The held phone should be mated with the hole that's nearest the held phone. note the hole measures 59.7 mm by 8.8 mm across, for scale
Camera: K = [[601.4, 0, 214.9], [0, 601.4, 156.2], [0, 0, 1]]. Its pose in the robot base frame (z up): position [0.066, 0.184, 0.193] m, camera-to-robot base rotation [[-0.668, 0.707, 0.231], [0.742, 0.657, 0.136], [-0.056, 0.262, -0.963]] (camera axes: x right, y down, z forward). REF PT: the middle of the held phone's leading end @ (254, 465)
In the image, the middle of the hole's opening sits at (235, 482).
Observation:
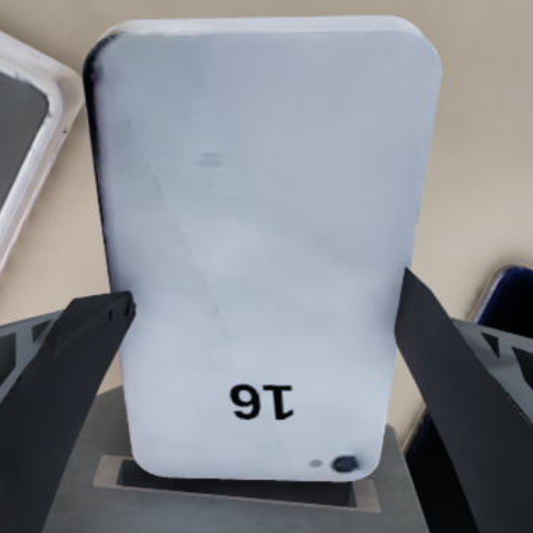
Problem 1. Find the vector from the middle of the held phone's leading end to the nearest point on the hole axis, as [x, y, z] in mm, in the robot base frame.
[2.6, -3.2, -0.1]

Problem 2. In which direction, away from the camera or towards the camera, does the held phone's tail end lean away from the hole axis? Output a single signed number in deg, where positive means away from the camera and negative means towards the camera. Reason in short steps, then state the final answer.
If it were straight, the held phone would be seen about 48° from end-on
It's seen about 35° from end-on
Its tail end leans 48 - 35 = 13° towards the camera, so its leading end points away from the camera
Answer: -13

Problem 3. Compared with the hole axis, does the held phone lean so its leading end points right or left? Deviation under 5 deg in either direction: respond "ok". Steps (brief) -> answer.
Leading end at (254, 465)
50 mm back along its center line: (254, 314)
If it were straight, that would be at (270, 284)
The difference has a component of 13.8 px left
At about 4.58 px/mm, that's 13.8 / 4.58 = 3.0 mm
Its tail end leans asin(3.0 / 50) = 3° that way, so its leading end points right
Answer: ok

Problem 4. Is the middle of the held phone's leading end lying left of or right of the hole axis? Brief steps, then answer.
Leading end at (254, 465), hole at (235, 482)
Gap along the axis ≈ 5.7 mm
Pushed straight in, it lands at (252, 484)
Its miss has a component of 16.5 px right
Scale that way ≈ 3.98 px/mm
Offset = 16.5 / 3.98 = 4.1 mm
Answer: Right

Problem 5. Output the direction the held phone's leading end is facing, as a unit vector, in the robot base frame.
[0.71, 0.66, -0.22]

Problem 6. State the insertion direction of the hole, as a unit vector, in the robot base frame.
[0.78, 0.62, 0.00]

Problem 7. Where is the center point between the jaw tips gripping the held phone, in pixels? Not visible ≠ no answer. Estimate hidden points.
(258, 291)

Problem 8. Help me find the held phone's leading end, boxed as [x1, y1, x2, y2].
[150, 449, 359, 483]

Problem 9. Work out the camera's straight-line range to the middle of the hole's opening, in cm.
17.3 cm

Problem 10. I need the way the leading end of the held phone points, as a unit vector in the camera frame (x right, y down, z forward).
[0.03, 0.88, 0.47]

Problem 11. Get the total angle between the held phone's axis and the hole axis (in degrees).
14 deg
